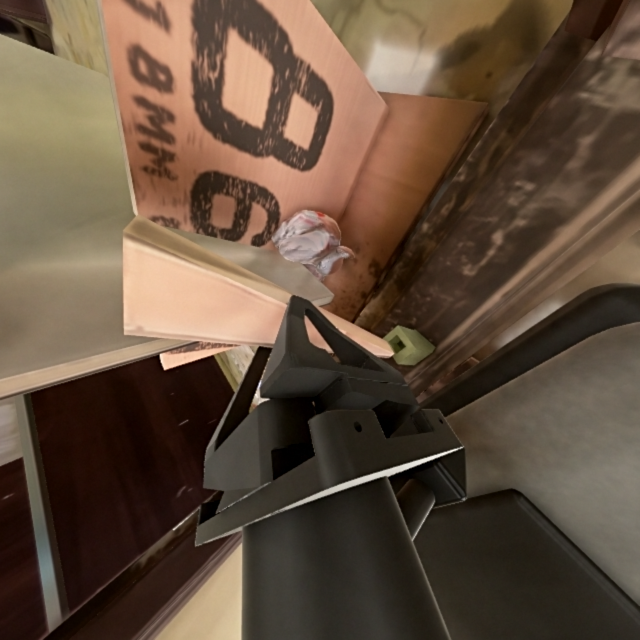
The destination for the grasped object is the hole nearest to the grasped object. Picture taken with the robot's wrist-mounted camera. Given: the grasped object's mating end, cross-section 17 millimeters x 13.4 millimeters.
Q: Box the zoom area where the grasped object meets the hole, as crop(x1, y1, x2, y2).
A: crop(330, 290, 430, 390)
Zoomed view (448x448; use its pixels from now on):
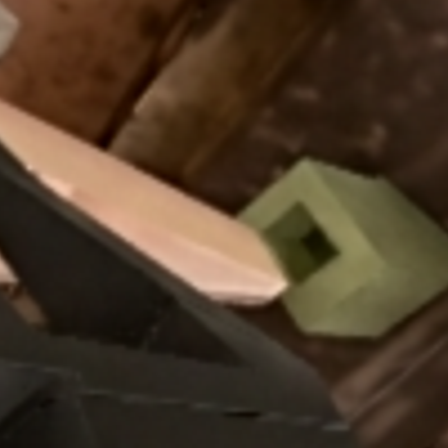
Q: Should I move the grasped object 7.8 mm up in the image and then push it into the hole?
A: Not yet. Tilt the grasped object's tail end 3° down in the image and 3° toward the camera, pivoting on its leading end. Then make that move, and push it straight in.
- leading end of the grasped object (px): [258, 266]
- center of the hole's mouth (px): [299, 242]
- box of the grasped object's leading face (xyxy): [229, 229, 289, 304]
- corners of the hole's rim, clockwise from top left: [260, 232], [300, 199], [340, 253], [298, 286]
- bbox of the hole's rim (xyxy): [260, 199, 340, 286]
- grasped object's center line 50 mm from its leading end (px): [125, 232]
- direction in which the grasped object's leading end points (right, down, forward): [0.78, 0.24, 0.58]
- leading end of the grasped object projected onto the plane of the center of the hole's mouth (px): [293, 271]
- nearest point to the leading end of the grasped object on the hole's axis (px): [264, 235]
